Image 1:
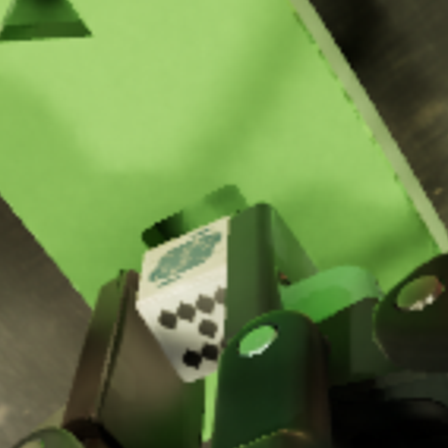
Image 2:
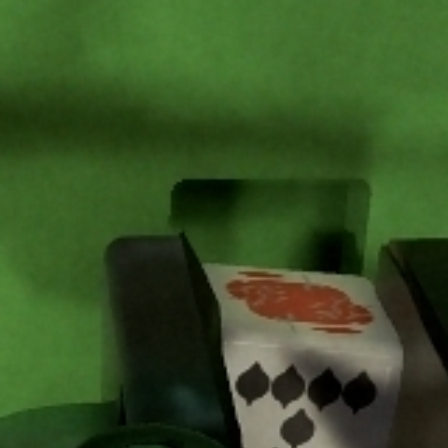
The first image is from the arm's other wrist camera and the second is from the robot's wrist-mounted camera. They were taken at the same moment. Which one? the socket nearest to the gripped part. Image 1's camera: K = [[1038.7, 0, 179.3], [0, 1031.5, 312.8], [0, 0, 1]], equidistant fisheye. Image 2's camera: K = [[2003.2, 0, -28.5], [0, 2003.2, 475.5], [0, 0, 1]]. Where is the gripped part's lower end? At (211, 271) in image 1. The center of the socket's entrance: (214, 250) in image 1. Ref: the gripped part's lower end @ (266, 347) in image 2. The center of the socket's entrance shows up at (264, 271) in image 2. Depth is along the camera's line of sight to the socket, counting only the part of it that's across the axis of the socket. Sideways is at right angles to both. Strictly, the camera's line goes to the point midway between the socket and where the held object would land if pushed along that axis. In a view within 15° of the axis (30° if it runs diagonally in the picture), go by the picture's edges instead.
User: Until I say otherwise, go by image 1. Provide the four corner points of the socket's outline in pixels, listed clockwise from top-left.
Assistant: (136, 234), (232, 181), (290, 266), (197, 314)
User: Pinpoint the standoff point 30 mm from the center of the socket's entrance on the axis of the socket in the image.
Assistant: (209, 352)
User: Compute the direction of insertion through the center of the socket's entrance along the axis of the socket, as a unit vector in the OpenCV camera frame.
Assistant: [0.05, -0.53, 0.84]
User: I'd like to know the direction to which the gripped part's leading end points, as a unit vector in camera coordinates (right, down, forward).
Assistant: [0.05, -0.54, 0.84]
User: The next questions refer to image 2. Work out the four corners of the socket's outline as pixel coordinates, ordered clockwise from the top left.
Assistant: (169, 179), (372, 178), (354, 359), (160, 361)
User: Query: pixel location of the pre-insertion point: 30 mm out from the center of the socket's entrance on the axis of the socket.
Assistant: (318, 420)
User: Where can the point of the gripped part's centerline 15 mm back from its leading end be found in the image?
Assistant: (293, 424)
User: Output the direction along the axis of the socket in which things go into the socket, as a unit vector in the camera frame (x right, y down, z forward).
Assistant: [-0.02, -0.49, 0.87]
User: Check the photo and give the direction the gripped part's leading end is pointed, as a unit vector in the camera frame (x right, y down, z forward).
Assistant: [-0.02, -0.48, 0.88]
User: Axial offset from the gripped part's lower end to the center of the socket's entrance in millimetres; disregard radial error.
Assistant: 11.5 mm
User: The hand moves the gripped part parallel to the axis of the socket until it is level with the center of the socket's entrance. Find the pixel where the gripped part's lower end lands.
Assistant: (248, 295)
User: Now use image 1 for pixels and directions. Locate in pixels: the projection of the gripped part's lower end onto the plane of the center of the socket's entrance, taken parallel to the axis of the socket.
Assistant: (212, 236)
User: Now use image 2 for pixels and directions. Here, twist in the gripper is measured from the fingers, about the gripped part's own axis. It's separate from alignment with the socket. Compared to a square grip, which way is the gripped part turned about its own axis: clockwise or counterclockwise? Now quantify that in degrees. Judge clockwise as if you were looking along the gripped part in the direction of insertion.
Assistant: clockwise, 5°
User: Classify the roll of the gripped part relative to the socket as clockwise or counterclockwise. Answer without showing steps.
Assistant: clockwise
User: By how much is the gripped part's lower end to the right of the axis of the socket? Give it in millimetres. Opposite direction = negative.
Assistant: -2.0
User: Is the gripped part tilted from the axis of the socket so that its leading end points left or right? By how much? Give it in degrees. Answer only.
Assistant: 0°
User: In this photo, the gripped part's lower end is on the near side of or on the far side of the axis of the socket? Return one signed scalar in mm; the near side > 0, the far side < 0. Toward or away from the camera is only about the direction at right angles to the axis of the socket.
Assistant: -1.7
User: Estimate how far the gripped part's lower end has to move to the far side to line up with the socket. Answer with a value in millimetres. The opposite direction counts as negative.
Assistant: -1.7
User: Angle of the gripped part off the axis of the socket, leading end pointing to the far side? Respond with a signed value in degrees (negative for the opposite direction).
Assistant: 1
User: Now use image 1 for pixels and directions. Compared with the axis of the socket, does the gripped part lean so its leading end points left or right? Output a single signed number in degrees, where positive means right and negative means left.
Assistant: 0
